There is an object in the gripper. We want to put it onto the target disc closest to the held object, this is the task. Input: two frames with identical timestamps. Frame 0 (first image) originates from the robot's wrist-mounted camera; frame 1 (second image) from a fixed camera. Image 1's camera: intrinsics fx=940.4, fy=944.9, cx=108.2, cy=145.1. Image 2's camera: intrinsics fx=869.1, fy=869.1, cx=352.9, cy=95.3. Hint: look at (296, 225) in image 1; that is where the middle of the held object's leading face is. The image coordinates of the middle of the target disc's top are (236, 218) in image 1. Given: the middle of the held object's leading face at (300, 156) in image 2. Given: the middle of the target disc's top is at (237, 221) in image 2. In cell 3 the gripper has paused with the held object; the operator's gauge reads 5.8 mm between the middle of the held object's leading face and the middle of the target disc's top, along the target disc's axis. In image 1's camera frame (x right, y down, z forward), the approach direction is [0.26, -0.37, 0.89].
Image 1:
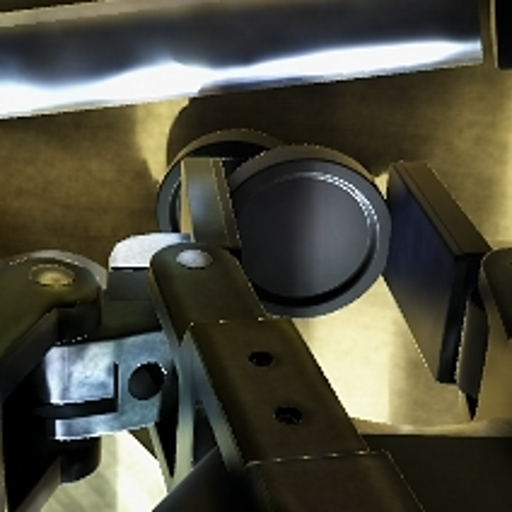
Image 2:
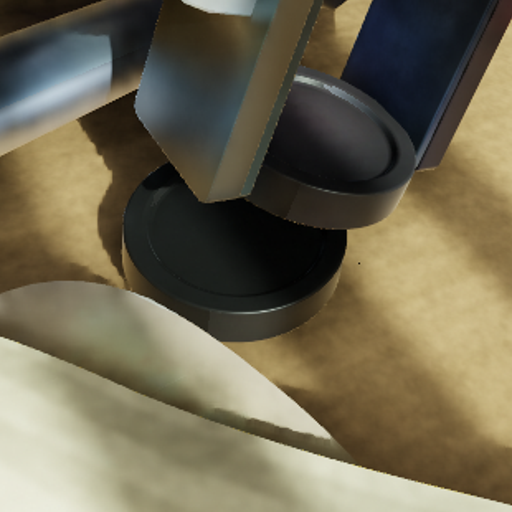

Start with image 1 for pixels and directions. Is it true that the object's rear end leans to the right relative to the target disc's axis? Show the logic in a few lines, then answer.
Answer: Leading end at (296, 225)
10 mm back along its center line: (305, 251)
If it were straight, that would be at (291, 250)
The difference has a component of 14.3 px to the right
At about 5.92 px/mm, that's 14.3 / 5.92 = 2.4 mm
Its rear end leans asin(2.4 / 10) = 14° that way, so its leading end points to the left
Answer: yes
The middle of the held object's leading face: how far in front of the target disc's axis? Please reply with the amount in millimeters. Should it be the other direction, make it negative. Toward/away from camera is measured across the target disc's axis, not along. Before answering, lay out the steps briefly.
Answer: Image 1: leading end at (296, 225), target disc at (236, 218)
Image 2: leading end at (300, 156), target disc at (237, 221)
Let g be the gap along the axis, d the offset away from image 1's camera, and s the offset to the right in image 1
s ≈ 10.9 mm
In image 1 it looks -2.3 mm out along the axis: 0.46 g + 0.89 d - 0.06 s = -2.3
In image 2 it looks 10.5 mm out along the axis: 0.69 g - 0.66 d + 0.3 s = 10.5
Solving: g = 5.8 mm, d = -4.9 mm
Answer: +4.9
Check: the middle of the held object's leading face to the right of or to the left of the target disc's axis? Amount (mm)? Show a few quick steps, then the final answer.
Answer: Leading end at (296, 225), target disc at (236, 218)
Gap along the axis ≈ 5.8 mm
Pushed straight on, it lands at (298, 211)
Its miss has a component of 58.5 px to the right
Scale that way ≈ 5.34 px/mm
Offset = 58.5 / 5.34 = 11.0 mm
Answer: right, 11.0 mm
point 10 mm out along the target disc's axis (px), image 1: (228, 242)
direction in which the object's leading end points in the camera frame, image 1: [0.02, -0.38, 0.92]
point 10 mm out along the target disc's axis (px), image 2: (244, 171)
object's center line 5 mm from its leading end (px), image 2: (312, 130)
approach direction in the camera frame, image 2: [-0.17, 0.78, 0.61]
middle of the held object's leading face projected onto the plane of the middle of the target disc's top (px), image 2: (295, 184)
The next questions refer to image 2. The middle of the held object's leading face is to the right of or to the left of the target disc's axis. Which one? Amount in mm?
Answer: right, 7.5 mm
